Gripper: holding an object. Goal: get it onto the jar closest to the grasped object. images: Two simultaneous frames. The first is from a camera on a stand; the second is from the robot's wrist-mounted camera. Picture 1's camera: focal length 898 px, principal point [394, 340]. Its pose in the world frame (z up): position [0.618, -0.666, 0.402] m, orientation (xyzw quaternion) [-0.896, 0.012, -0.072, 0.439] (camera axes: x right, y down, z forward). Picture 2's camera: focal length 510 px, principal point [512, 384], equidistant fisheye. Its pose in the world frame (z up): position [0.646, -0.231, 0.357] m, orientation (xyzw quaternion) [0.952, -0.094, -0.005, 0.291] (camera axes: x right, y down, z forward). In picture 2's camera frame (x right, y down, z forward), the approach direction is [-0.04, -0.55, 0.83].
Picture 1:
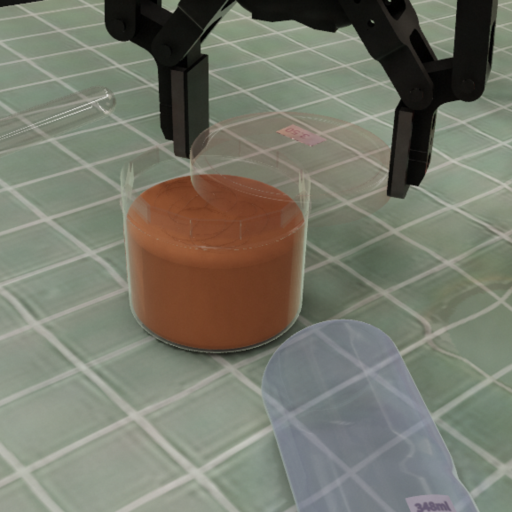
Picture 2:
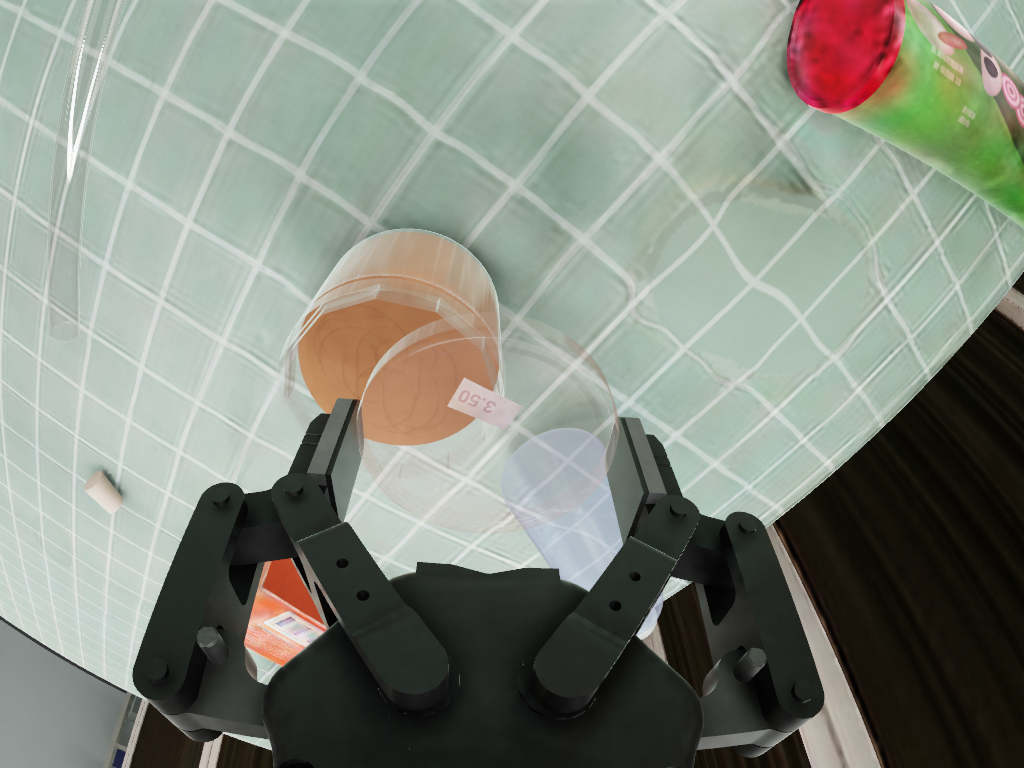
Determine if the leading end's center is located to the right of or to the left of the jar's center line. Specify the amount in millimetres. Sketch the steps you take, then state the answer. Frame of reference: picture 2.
Leading end at [487, 428], jar at [388, 398]
Gap along the axis ≈ 8.9 mm
Pushed straight on, it lands at [487, 411]
Its miss has a component of 100.6 px to the right
Scale that way ≈ 2.96 px/mm
Offset = 100.6 / 2.96 = 34.0 mm
Answer: 34.0 mm right
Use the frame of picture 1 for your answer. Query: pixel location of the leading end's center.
[293, 176]
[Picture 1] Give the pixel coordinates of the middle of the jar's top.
[217, 176]
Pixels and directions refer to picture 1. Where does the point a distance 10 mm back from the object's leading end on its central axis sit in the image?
[294, 154]
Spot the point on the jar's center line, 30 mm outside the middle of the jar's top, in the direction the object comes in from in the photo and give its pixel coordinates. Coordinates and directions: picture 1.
[217, 109]
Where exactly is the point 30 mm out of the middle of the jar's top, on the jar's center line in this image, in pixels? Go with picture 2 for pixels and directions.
[372, 458]
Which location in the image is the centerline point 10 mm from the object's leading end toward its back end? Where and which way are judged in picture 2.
[487, 447]
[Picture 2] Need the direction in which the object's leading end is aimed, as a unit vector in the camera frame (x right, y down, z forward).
[-0.03, -0.55, 0.84]
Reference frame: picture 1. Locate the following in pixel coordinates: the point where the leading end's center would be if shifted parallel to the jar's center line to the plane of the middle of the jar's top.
[292, 195]
